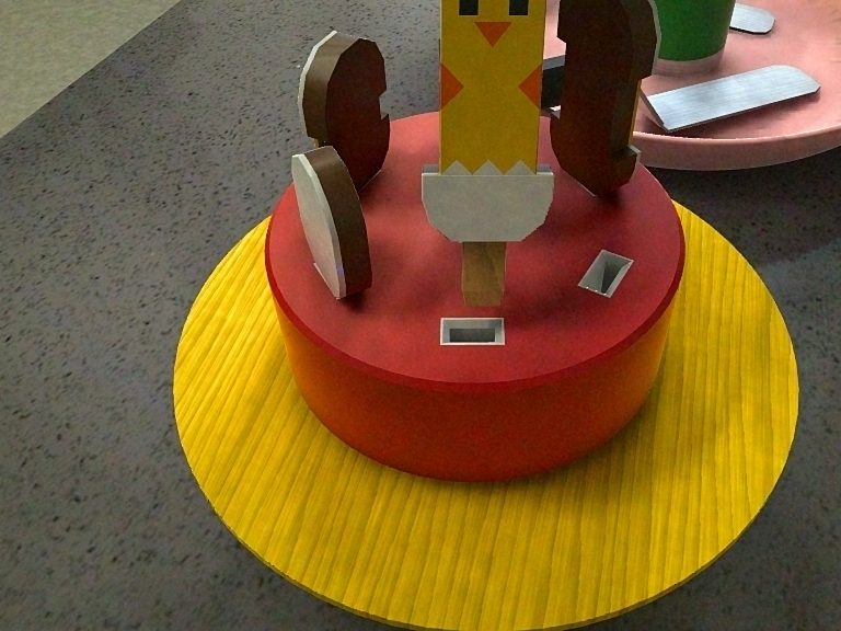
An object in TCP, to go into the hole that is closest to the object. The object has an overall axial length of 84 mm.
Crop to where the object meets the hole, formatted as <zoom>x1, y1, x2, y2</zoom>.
<zoom>390, 190, 620, 420</zoom>
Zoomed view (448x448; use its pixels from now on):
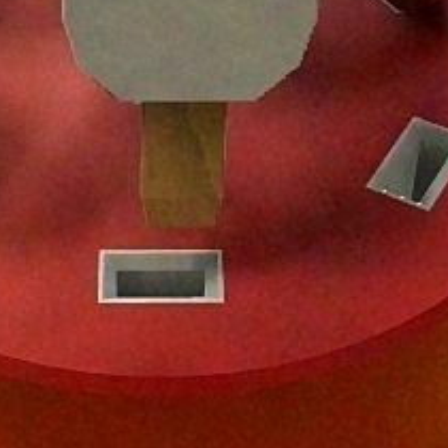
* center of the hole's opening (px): (160,275)
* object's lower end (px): (180,225)
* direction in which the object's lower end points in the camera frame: [0.00, 0.90, 0.43]
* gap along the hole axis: 7 mm
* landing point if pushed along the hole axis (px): (179,265)
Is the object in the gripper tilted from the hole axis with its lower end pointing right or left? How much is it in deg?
left, 1°
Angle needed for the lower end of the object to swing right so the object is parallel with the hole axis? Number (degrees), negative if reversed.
1
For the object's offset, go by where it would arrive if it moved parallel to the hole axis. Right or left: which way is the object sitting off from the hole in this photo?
right
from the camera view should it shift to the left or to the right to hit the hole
to the left
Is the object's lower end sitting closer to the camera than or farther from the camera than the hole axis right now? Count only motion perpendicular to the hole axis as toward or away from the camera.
farther
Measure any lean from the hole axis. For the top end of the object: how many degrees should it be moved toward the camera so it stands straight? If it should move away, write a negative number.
+22°
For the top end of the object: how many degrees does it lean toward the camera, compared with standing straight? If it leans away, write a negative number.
-22°
